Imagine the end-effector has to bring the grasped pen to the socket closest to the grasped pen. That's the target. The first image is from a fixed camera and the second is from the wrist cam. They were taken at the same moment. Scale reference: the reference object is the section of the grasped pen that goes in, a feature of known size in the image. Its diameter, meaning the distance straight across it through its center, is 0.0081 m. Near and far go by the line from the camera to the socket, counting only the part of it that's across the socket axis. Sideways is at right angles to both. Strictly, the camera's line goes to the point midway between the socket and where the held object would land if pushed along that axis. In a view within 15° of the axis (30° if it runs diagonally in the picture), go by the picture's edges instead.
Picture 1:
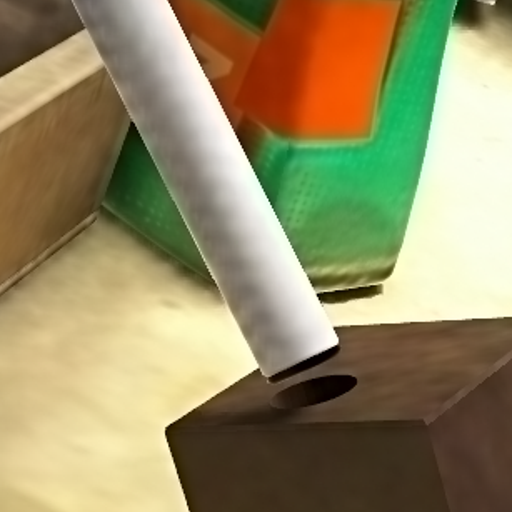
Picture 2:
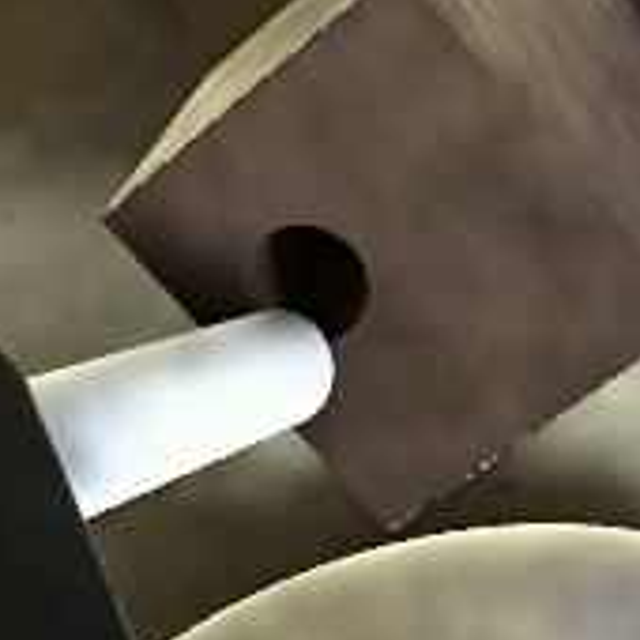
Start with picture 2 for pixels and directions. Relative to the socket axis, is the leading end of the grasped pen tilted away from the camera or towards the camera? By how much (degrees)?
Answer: 13° away
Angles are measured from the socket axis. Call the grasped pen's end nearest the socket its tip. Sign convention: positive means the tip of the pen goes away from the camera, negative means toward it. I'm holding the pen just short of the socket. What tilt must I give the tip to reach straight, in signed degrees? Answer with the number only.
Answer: -13
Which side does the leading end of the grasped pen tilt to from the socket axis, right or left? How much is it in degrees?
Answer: 14° right
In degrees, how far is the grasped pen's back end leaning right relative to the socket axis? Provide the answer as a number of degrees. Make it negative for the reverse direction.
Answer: -14
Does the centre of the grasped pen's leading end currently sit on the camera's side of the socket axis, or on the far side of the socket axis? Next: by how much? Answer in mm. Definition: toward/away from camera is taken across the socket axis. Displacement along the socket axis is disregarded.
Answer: 4.5 mm to the far side
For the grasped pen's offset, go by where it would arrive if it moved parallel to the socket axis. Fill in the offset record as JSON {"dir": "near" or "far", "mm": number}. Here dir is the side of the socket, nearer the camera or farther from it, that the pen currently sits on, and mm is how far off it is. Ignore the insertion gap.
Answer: {"dir": "far", "mm": 4.5}
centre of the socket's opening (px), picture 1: [313, 391]
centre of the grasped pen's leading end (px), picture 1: [307, 370]
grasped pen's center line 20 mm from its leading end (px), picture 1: [215, 188]
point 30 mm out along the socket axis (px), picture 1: [233, 108]
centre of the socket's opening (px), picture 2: [304, 285]
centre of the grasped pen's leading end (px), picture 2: [283, 365]
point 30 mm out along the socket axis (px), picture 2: [205, 487]
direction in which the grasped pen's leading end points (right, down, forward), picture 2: [0.38, -0.14, 0.91]
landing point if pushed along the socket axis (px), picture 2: [294, 343]
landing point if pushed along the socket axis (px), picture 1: [317, 404]
